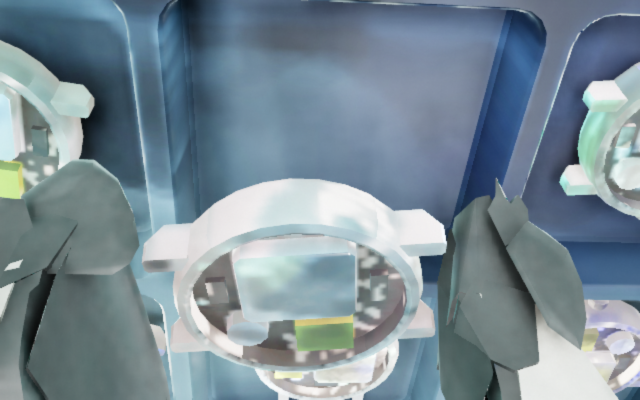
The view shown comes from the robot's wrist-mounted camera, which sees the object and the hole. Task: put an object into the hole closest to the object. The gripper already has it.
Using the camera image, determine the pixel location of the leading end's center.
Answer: (297, 258)

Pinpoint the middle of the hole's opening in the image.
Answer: (341, 164)

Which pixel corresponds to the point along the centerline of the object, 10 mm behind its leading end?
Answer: (299, 309)

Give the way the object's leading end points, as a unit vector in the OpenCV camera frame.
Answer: [-0.05, -0.70, 0.72]

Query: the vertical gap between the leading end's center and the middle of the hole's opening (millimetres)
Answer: 23.6 mm

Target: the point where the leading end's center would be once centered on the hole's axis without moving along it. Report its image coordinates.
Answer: (351, 255)

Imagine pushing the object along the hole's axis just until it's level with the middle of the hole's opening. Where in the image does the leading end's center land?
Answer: (295, 166)

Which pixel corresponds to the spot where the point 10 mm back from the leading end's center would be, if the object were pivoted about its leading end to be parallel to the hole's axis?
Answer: (299, 306)

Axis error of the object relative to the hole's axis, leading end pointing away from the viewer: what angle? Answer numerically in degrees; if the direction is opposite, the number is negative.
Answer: -4

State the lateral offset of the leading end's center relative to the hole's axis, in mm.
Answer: 8.4 mm
